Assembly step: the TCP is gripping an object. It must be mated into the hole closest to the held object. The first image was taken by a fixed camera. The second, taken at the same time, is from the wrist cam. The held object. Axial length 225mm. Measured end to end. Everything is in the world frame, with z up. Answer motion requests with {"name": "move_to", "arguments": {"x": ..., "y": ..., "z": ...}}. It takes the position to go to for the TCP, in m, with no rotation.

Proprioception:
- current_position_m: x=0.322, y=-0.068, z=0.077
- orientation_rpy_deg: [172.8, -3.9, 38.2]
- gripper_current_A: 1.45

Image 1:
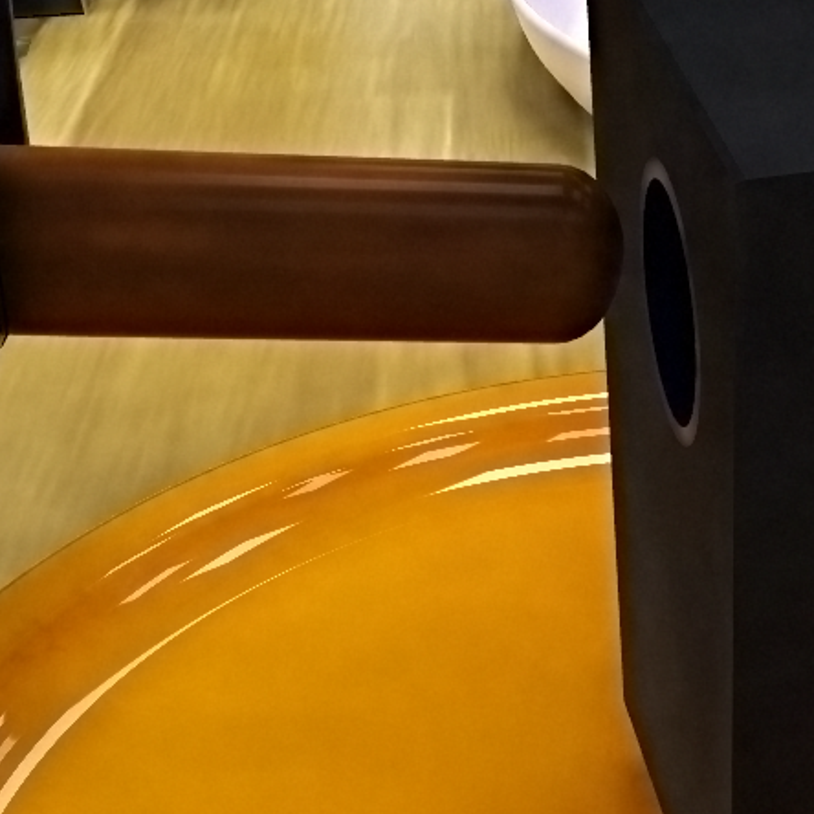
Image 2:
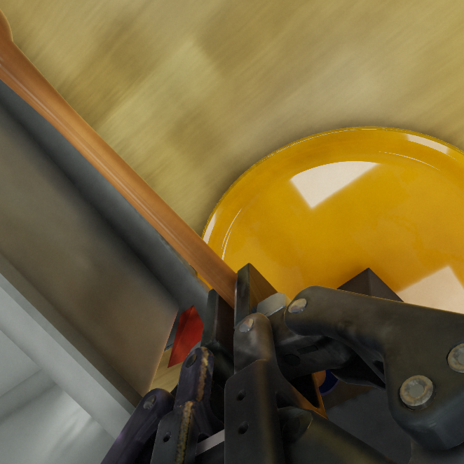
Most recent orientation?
[172.8, -3.9, 38.2]

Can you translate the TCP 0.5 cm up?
{"name": "move_to", "arguments": {"x": 0.322, "y": -0.068, "z": 0.082}}
